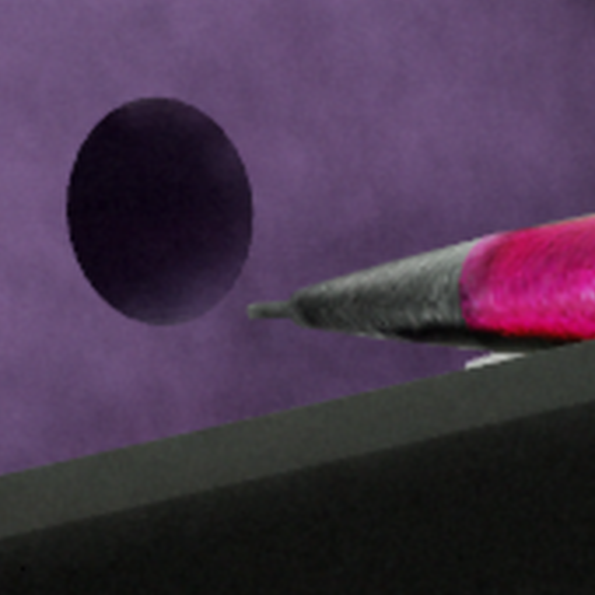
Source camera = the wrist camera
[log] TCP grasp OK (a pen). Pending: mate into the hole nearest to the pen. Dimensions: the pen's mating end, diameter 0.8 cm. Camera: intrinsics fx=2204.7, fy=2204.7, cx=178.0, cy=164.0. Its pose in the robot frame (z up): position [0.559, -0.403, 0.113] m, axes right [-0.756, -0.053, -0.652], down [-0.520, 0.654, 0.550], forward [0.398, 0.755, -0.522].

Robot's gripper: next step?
Shift the pen 6 mm up in the image and 6 mm closer to the camera. Then slide it straight in.
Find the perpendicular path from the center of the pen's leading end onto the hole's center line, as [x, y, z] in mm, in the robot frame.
[5.7, -6.1, 1.4]
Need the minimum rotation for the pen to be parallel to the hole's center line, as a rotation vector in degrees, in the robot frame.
[-1, 1, 0]
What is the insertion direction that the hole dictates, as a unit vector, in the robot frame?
[0.73, 0.69, 0.00]
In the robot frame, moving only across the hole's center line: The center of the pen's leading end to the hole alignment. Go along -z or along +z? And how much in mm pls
1 mm +z
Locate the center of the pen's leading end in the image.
[252, 311]
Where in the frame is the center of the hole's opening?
[162, 211]
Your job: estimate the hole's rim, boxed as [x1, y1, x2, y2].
[66, 97, 253, 325]
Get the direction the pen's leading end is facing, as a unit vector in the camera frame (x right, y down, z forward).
[-0.60, 0.10, 0.79]
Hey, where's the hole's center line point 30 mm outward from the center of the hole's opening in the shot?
[522, 176]
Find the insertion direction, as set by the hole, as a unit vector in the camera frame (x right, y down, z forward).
[-0.59, 0.07, 0.81]
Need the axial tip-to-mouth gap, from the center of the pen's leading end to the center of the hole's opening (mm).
1
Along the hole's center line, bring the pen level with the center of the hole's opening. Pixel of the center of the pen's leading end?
[244, 311]
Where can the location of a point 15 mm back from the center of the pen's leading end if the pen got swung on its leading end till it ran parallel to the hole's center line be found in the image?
[420, 306]
